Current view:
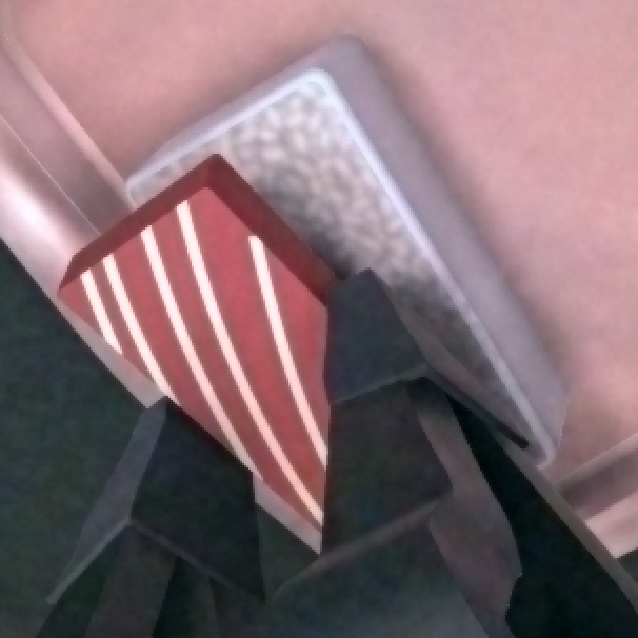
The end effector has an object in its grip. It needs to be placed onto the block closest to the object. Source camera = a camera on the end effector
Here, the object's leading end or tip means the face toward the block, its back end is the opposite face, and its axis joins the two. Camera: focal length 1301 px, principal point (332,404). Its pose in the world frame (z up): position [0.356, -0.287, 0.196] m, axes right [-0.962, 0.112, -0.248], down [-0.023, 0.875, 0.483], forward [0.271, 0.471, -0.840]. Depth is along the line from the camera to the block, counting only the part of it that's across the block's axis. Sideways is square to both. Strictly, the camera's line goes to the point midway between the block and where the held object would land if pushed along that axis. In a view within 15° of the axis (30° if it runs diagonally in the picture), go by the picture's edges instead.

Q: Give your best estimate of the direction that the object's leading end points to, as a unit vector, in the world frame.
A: [0.16, -0.17, -0.97]
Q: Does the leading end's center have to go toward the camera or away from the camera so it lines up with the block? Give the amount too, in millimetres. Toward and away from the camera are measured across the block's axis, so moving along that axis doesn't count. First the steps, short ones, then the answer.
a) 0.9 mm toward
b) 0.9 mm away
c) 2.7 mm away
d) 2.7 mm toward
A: Leading end at (316,377), block at (340,328)
Gap along the axis ≈ 11.0 mm
Pushed straight on, it lands at (335,343)
Its miss has a component of 15.4 px away from the camera
Scale that way ≈ 5.71 px/mm
Offset = 15.4 / 5.71 = 2.7 mm
Answer: d
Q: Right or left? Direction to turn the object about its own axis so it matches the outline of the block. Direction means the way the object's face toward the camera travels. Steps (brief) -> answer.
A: Across its leading end, its midline runs from (139,204) to (466,523)
Matched to the block, that would run from (158,190) to (447,531)
So it's rolled about 6° left
Answer: Right
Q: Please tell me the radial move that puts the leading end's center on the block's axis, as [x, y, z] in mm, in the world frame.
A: [-1.1, -2.5, 0.0]
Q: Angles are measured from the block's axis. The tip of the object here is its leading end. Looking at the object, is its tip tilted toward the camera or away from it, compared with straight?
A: toward
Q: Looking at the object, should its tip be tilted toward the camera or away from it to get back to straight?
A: away
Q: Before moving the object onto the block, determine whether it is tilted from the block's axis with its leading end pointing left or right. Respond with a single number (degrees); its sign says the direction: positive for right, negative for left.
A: -13
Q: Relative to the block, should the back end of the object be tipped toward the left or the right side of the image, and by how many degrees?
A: Toward the left side, 13 degrees
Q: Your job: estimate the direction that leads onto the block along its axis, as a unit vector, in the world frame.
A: [0.00, 0.00, -1.00]
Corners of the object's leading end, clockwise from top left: (69,257), (213,146), (538,484), (398,559)
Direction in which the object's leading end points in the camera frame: [0.07, -0.62, 0.78]
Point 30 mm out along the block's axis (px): (285,427)
